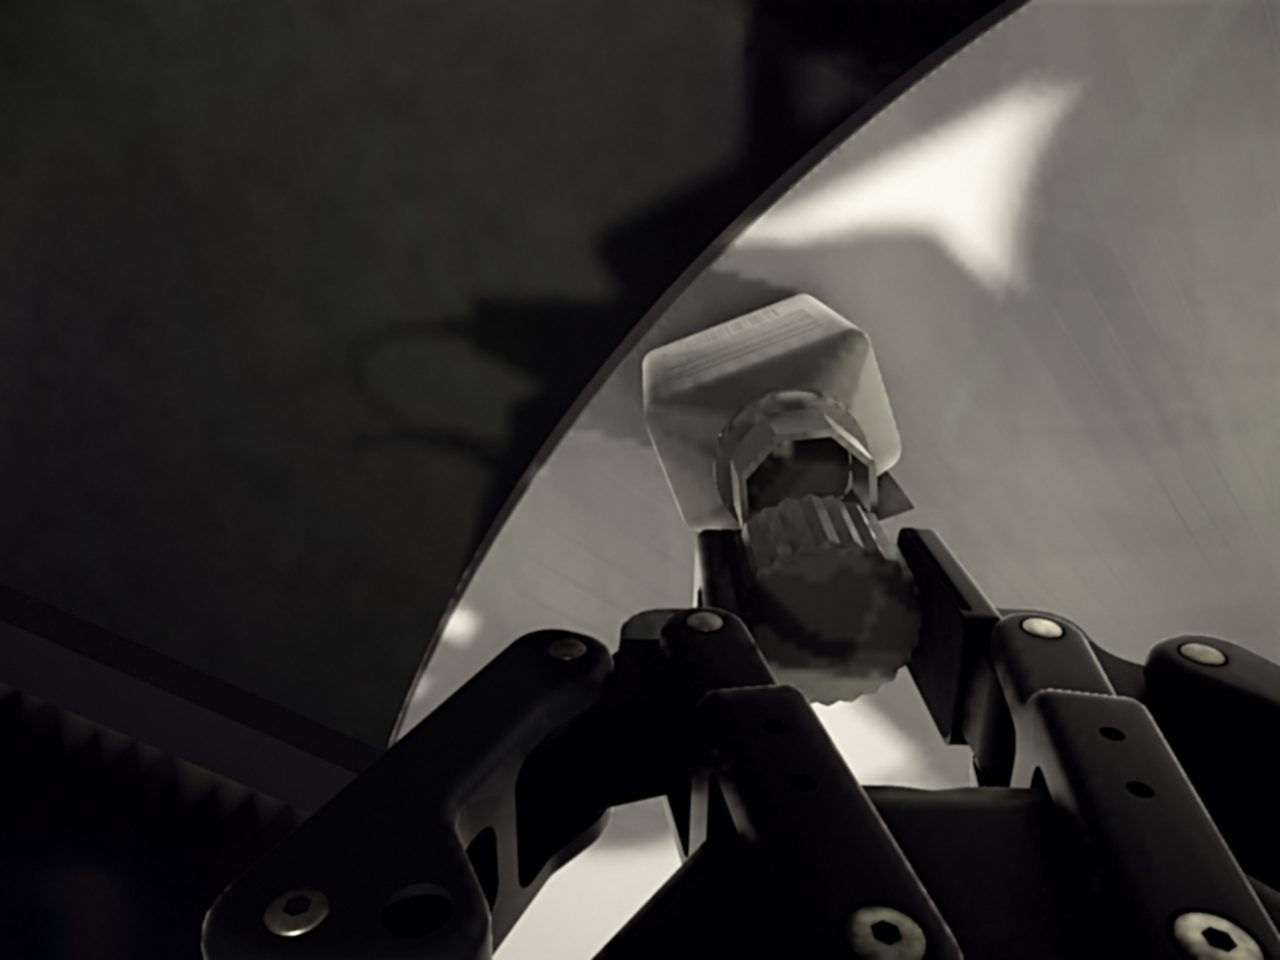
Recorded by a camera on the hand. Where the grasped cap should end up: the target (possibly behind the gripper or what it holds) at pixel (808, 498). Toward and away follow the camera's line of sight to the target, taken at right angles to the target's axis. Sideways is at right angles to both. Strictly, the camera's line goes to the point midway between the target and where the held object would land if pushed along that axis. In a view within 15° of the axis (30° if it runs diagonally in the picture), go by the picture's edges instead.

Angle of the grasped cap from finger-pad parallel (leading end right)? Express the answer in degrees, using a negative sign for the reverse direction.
-1

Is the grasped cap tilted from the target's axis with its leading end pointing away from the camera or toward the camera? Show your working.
Leading end at [809, 575]
10 mm back along its center line: [819, 602]
If it were straight, that would be at [819, 598]
The difference has a component of 3.2 px away from the camera
At about 5.12 px/mm, that's 3.2 / 5.12 = 0.6 mm
Its tail end leans asin(0.6 / 10) = 3° that way, so its leading end points toward the camera
Final answer: toward

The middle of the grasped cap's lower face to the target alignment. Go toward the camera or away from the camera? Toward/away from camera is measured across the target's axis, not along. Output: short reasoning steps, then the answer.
Leading end at [809, 575], target at [808, 498]
Gap along the axis ≈ 5.4 mm
Pushed straight on, it lands at [804, 563]
Its miss has a component of 57.6 px away from the camera
Scale that way ≈ 4.86 px/mm
Offset = 57.6 / 4.86 = 11.9 mm
Final answer: toward

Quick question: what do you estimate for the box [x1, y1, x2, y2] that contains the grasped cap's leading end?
[720, 493, 899, 650]

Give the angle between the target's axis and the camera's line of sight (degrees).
22°

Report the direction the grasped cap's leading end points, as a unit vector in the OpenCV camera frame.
[0.00, -0.38, 0.92]
